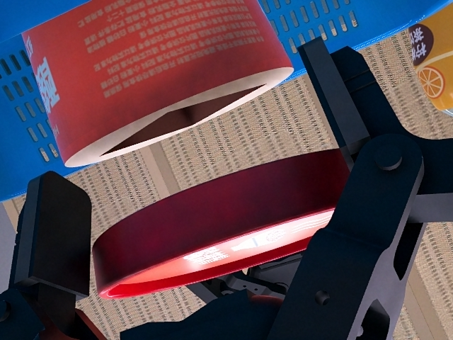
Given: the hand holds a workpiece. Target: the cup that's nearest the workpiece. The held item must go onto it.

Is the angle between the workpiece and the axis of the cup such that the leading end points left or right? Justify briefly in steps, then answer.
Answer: Leading end at x=246, y=212
10 mm back along its center line: x=254, y=237
If it were straight, that would be at x=256, y=236
The difference has a component of 2.8 px left
At about 2.58 px/mm, that's 2.8 / 2.58 = 1.1 mm
Its tail end leans asin(1.1 / 10) = 6° that way, so its leading end points right
So: right

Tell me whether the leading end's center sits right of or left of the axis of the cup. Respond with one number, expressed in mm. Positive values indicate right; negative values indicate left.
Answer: 9.3

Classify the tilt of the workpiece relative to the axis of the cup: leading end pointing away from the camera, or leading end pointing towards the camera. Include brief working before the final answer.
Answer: If it were straight, the workpiece would be seen about 99° from end-on
It's seen about 79° from end-on
Its tail end leans 99 - 79 = 20° towards the camera, so its leading end points away from the camera
So: away

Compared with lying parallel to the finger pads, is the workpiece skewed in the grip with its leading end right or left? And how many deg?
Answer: right, 1 degree

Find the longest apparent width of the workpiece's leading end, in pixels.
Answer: 318 px

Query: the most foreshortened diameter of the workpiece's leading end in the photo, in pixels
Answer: 64 px

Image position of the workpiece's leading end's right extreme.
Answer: x=389, y=167

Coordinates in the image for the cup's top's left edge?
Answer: x=71, y=167

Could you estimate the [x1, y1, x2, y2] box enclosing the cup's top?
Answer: [65, 67, 293, 167]

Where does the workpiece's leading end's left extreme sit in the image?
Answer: x=103, y=257

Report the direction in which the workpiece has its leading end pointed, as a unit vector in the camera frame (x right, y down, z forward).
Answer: [-0.28, -0.91, 0.30]

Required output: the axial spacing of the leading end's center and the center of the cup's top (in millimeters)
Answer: 46.1 mm
